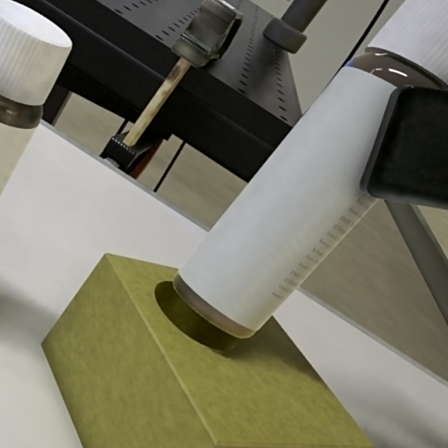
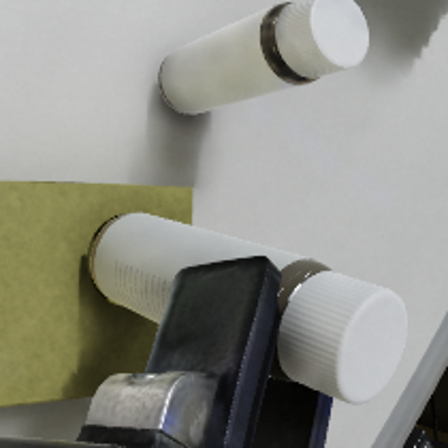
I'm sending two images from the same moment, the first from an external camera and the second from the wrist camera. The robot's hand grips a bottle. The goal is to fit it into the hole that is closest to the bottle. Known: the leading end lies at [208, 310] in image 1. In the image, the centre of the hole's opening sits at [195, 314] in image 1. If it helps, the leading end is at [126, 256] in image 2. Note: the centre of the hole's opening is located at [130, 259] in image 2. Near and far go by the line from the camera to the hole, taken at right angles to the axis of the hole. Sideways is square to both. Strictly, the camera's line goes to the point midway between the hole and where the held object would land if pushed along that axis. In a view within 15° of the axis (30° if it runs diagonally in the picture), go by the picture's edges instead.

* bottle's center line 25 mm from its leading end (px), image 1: [278, 229]
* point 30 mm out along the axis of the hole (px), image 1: [276, 224]
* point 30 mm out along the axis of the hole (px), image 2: [186, 266]
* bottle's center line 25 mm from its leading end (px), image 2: [186, 278]
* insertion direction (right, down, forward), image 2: [-0.55, -0.10, 0.83]
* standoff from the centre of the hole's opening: 4 mm
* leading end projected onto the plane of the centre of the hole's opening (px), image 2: [120, 255]
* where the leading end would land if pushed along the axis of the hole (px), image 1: [197, 321]

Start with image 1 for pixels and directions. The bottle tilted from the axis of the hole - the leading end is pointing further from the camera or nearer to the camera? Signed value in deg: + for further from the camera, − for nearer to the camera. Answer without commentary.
-13

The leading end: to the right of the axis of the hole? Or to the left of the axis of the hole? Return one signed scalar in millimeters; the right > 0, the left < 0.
+2

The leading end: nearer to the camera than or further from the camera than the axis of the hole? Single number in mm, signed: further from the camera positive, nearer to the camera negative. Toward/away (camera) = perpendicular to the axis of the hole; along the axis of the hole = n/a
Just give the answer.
-3

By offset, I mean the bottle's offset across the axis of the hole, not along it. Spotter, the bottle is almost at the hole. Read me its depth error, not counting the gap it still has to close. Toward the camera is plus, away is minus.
+3 mm

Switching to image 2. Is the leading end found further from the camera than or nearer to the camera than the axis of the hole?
nearer
